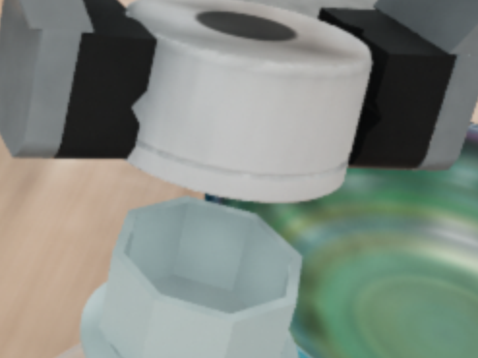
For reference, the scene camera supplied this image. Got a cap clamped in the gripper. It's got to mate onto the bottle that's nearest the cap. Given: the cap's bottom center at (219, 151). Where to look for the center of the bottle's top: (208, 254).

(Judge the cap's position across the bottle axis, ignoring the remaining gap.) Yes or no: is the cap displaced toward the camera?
No
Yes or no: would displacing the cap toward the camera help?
Yes
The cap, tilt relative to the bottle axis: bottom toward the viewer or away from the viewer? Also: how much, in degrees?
Toward, 12°
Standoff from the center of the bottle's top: 14.7 mm
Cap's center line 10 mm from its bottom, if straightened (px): (234, 86)
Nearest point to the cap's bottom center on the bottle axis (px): (228, 165)
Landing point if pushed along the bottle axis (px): (200, 239)
